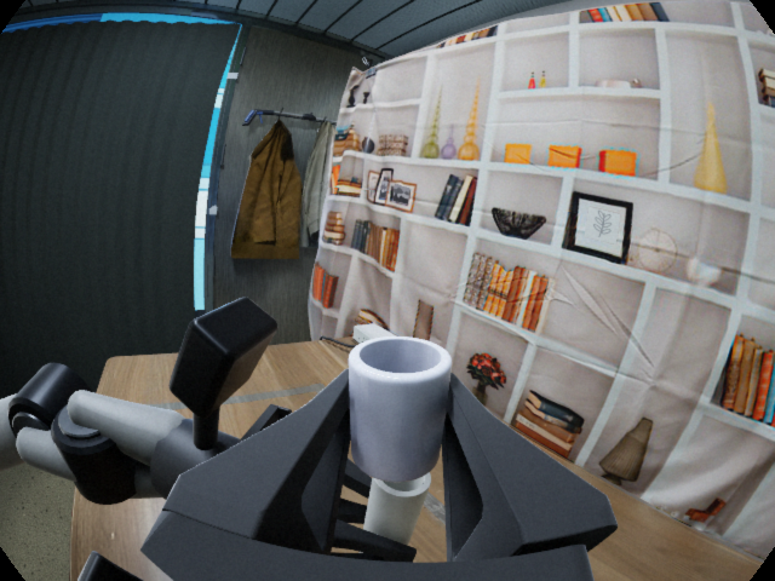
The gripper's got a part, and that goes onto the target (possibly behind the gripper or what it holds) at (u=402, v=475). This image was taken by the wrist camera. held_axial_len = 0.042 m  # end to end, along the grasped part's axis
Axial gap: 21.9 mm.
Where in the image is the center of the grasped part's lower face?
[395, 452]
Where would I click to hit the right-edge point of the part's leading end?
[439, 457]
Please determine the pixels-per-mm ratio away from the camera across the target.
1.5
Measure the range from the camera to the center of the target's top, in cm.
14.9 cm
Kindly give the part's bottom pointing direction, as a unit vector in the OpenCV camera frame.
[-0.03, 0.97, 0.23]
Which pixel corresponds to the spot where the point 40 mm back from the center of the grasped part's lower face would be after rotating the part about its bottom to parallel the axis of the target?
[413, 361]
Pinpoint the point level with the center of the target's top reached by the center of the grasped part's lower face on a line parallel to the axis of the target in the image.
[387, 488]
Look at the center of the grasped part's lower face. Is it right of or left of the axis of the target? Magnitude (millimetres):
Left, 4.9 mm
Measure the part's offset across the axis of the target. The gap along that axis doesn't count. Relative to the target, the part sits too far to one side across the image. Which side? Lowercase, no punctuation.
left
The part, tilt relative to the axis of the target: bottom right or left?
Right
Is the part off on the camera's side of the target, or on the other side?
the camera's side
